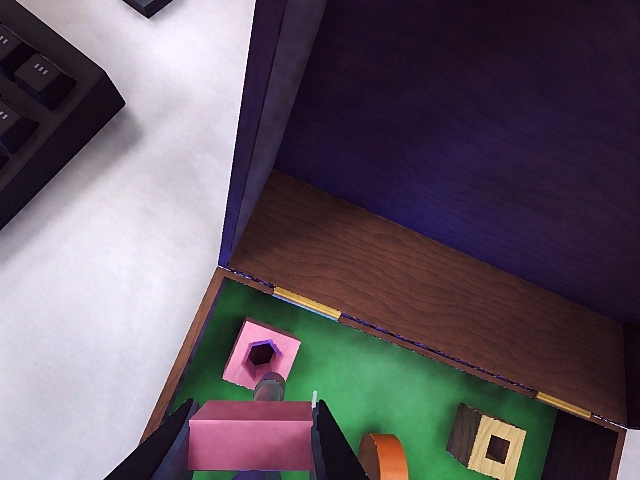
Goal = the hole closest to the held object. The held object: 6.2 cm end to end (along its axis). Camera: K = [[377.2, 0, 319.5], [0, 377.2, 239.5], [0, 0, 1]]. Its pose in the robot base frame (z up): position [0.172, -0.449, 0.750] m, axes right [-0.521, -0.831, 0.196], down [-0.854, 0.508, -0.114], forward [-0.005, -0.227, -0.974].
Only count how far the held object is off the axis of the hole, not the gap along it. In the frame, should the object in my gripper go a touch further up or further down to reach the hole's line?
up

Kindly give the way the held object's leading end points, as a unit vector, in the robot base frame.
[-0.12, -0.11, -0.99]

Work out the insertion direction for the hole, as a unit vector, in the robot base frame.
[0.00, 0.00, -1.00]

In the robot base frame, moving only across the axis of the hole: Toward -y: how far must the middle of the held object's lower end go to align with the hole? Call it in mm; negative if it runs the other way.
1.6

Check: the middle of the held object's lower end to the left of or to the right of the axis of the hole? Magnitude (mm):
3.2 mm right

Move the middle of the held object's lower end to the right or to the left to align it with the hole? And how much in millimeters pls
3.2 mm left

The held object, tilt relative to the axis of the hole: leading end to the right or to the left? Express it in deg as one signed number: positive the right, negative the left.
9

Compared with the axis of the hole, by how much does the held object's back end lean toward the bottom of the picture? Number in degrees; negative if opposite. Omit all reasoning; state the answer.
-2

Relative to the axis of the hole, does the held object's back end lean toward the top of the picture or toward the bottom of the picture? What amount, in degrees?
2° up
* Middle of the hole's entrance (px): [262, 360]
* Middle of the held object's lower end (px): [271, 386]
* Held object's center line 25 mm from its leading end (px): [265, 403]
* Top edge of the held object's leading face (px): [272, 371]
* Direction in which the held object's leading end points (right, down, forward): [-0.04, 0.16, 0.99]
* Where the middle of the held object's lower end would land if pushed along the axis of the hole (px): [269, 379]
